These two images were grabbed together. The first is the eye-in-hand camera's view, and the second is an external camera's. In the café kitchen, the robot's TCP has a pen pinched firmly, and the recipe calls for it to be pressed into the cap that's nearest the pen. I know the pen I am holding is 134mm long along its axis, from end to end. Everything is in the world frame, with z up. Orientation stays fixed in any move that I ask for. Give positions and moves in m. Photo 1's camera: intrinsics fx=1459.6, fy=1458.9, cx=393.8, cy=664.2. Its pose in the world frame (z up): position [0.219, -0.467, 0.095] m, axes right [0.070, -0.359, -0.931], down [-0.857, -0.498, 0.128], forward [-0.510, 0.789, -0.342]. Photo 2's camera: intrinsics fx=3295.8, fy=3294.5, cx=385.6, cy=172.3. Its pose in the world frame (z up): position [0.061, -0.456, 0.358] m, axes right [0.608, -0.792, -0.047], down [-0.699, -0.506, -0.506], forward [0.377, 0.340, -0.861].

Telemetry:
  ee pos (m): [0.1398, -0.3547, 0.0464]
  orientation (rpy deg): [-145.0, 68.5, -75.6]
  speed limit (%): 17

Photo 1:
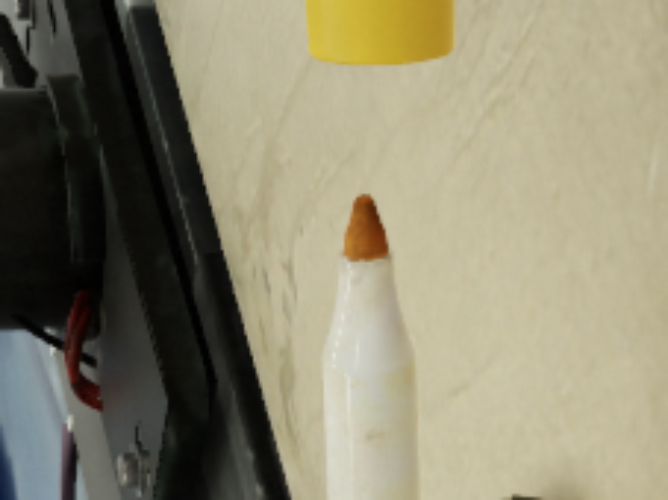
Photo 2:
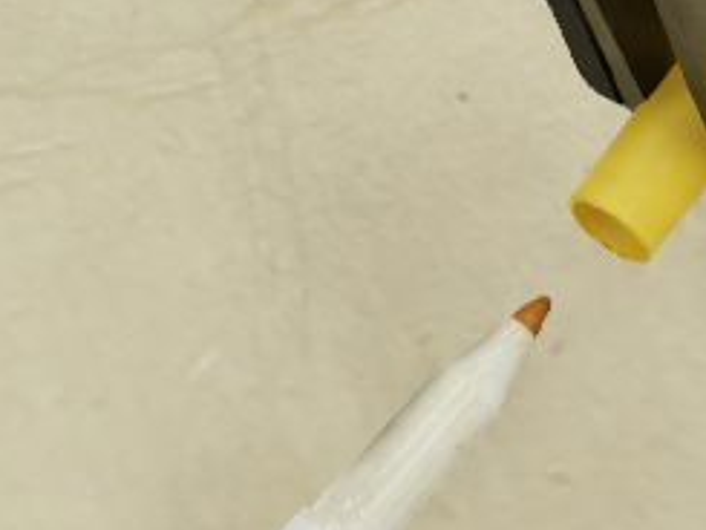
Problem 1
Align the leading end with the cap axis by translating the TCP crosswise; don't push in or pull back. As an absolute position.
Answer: [0.1400, -0.3549, 0.0446]
